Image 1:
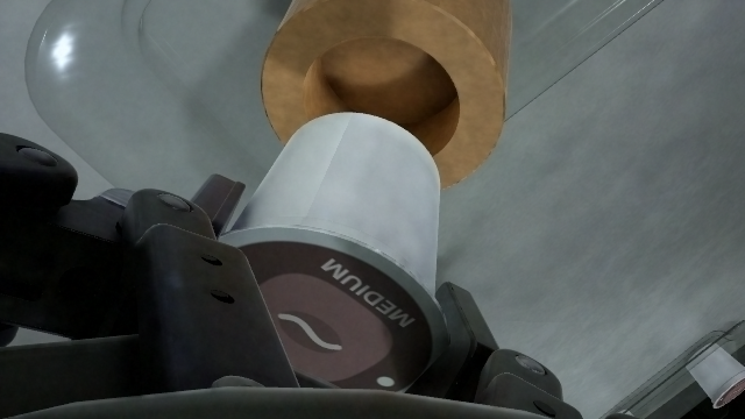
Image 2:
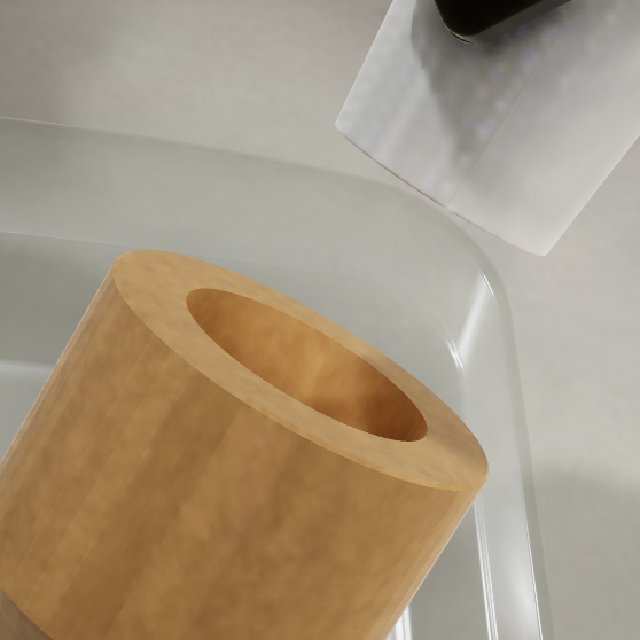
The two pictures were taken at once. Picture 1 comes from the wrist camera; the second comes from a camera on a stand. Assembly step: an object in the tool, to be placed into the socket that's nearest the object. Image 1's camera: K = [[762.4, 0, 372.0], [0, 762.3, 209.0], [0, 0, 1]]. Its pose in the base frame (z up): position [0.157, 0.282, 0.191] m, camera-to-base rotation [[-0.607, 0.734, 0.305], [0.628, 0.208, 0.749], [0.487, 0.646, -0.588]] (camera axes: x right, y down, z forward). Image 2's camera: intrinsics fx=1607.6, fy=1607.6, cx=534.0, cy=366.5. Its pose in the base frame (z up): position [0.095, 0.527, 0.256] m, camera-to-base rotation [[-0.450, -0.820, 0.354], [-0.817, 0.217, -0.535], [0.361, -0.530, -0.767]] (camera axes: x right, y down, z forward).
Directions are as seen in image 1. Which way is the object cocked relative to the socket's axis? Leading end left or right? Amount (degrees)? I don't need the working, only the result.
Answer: 1.4° right
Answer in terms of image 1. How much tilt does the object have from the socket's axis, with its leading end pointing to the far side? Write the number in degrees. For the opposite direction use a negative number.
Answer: 0.3
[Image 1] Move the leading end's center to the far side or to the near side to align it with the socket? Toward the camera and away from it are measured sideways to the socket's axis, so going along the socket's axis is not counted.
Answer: Far side
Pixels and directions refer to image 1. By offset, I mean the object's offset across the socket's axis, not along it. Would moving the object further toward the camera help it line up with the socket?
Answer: No
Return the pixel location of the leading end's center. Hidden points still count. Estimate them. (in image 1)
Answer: x=360, y=178
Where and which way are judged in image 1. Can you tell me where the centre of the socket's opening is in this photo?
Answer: x=380, y=106
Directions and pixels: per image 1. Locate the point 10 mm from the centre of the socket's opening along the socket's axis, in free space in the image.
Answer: x=373, y=129
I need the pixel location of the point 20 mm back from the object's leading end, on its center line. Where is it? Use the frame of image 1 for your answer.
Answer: x=340, y=239
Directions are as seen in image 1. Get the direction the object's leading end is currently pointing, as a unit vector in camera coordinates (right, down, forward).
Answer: [0.19, -0.66, 0.72]
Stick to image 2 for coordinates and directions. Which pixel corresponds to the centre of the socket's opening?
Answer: x=309, y=363
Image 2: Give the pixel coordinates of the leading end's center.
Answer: x=441, y=190
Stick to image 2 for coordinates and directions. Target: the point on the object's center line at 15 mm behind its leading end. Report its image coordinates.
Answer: x=495, y=102
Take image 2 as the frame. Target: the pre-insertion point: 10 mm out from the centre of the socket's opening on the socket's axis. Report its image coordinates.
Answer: x=342, y=307
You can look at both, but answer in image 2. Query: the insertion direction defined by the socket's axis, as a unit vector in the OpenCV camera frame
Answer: [-0.53, 0.83, 0.19]
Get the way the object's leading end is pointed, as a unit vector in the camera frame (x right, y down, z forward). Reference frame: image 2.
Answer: [-0.53, 0.83, 0.16]
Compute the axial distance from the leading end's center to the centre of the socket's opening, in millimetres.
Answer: 32.8
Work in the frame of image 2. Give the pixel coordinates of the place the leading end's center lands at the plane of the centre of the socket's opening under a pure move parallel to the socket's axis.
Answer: x=328, y=376
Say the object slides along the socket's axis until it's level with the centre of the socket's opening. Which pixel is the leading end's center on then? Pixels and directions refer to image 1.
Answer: x=384, y=95
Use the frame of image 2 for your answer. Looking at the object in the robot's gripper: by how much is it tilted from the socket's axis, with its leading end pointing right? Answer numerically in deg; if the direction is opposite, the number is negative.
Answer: -0.5
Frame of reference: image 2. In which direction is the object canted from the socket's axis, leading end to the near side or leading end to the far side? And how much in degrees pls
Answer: 1.4° to the near side
